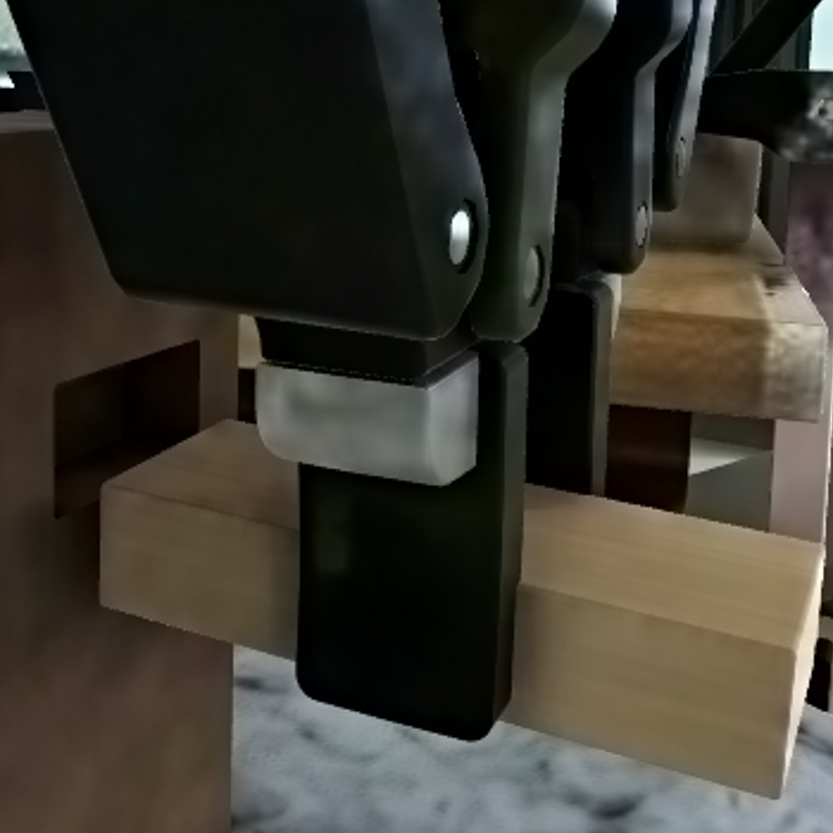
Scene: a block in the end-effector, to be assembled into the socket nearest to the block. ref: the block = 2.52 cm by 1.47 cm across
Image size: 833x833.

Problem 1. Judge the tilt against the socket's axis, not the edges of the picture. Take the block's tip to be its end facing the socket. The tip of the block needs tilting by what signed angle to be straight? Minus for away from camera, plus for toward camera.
-4°

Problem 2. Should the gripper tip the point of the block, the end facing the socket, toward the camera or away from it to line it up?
Away from it

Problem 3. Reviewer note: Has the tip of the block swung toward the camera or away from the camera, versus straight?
The tip has swung 4° toward the camera.

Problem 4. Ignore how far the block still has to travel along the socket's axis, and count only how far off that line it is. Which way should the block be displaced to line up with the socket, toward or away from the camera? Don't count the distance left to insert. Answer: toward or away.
toward

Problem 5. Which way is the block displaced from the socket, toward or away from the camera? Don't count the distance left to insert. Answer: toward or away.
away

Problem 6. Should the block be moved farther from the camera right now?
No

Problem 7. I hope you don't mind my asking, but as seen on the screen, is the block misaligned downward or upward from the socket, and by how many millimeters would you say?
Downward, 9 mm

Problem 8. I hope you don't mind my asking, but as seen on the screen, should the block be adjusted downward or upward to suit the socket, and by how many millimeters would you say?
Upward, 9 mm

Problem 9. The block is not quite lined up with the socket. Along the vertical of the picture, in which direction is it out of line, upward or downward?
Downward
